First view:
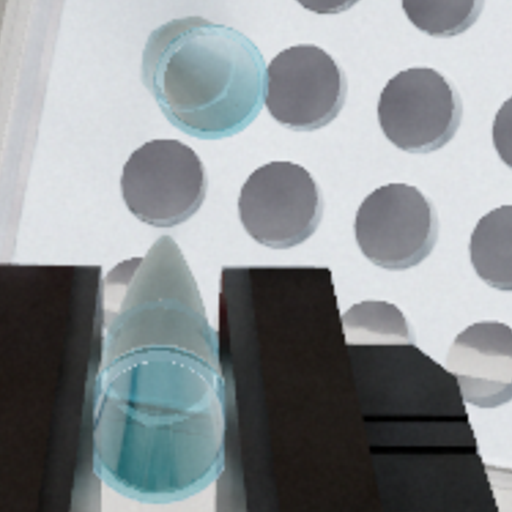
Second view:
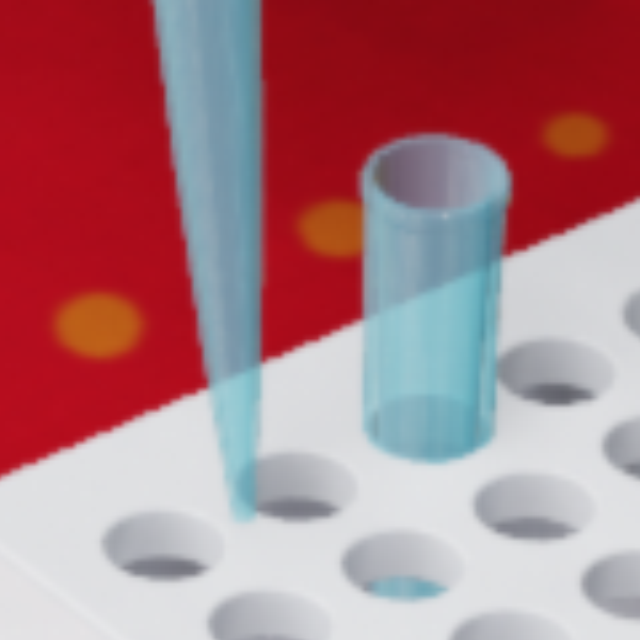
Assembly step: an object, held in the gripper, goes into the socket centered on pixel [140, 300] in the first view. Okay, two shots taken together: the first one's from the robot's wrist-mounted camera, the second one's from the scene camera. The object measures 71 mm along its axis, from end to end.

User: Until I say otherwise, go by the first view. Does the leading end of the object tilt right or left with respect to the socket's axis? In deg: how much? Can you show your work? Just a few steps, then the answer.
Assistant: Leading end at [165, 242]
50 mm back along its center line: [161, 355]
If it were straight, that would be at [234, 352]
The difference has a component of 72.9 px left
At about 14.75 px/mm, that's 72.9 / 14.75 = 4.9 mm
Its back end leans asin(4.9 / 50) = 6° that way, so its leading end points right
=> Right, 6°
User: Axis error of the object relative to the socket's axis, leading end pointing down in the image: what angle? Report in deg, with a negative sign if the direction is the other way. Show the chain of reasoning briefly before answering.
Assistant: Leading end at [165, 242]
50 mm back along its center line: [161, 355]
If it were straight, that would be at [234, 352]
The difference has a component of 2.1 px down in the image
At about 14.83 px/mm, that's 2.1 / 14.83 = 0.1 mm
Its back end leans asin(0.1 / 50) = 0° that way
=> 0
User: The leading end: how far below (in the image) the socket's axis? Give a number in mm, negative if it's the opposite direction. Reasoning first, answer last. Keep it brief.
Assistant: Leading end at [165, 242], socket at [140, 300]
Gap along the axis ≈ 0.3 mm
Pushed straight in, it lands at [164, 242]
Its miss has a component of 57.2 px up in the image
Scale that way ≈ 11.4 px/mm
Offset = 57.2 / 11.4 = 5.0 mm
=> -5.0
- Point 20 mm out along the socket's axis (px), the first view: [161, 343]
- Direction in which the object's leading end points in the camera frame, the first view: [-0.02, 0.00, 1.00]
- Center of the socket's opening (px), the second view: [165, 543]
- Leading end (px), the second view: [243, 517]
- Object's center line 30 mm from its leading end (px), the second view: [214, 99]
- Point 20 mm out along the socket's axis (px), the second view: [170, 276]
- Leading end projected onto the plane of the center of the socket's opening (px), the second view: [243, 521]
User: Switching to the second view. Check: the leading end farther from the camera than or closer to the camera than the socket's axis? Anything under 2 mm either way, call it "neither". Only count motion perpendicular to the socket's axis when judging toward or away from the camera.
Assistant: Farther
